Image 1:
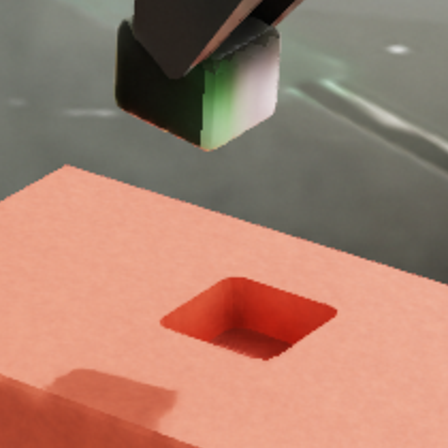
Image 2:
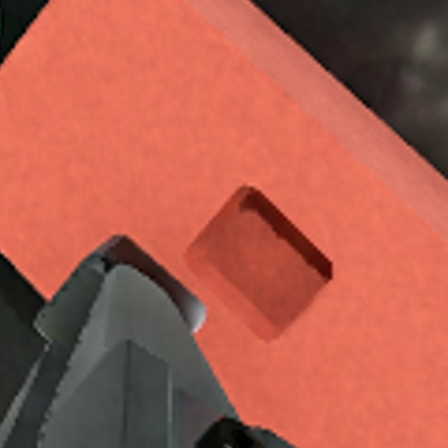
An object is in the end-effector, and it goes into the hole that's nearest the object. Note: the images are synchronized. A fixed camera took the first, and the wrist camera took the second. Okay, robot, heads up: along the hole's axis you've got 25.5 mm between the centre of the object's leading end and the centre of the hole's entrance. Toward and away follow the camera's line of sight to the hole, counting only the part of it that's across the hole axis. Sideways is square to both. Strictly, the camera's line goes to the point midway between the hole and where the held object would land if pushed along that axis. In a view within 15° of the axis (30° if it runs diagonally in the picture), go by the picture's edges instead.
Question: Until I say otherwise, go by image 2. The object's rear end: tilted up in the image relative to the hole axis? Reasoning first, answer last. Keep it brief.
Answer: Leading end at (137, 303)
10 mm back along its center line: (107, 330)
If it were straight, that would be at (98, 317)
The difference has a component of 14.7 px down in the image
At about 9.37 px/mm, that's 14.7 / 9.37 = 1.6 mm
Its rear end leans asin(1.6 / 10) = 9° that way, so its leading end points up in the image
Final answer: no
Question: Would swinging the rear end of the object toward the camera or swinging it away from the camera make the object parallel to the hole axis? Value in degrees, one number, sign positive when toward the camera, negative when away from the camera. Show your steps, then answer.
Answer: Leading end at (137, 303)
10 mm back along its center line: (107, 330)
If it were straight, that would be at (98, 317)
The difference has a component of 4.0 px toward the camera
At about 8.15 px/mm, that's 4.0 / 8.15 = 0.5 mm
Its rear end leans asin(0.5 / 10) = 3° that way, so its leading end points away from the camera
Final answer: -3
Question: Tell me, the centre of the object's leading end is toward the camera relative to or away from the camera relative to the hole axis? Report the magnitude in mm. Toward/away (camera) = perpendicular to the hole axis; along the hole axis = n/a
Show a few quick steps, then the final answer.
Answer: Image 2: leading end at (137, 303), hole at (257, 263)
Image 1: leading end at (194, 113), hole at (248, 316)
Let g be the gap along the axis, d the offset away from image 2's camera, and s the offset downward in image 2
s ≈ -0.6 mm
In image 2 it looks 14.1 mm out along the axis: 0.39 g + 0.92 d = 14.1
In image 1 it looks 21.8 mm out along the axis: 0.88 g - 0.2 d - 0.44 s = 21.8
Solving: g = 25.5 mm, d = 4.5 mm
Final answer: away, 4.5 mm
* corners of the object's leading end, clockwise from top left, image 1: (107, 110), (179, 68), (281, 116), (210, 160)
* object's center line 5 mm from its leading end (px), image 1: (197, 72)
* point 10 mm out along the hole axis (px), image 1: (244, 236)
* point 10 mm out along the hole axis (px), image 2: (226, 275)
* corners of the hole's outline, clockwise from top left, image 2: (245, 178), (339, 269), (268, 348), (178, 258)
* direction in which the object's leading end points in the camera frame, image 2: [0.40, -0.17, 0.90]
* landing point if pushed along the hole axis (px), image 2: (224, 270)
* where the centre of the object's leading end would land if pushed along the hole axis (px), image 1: (209, 324)
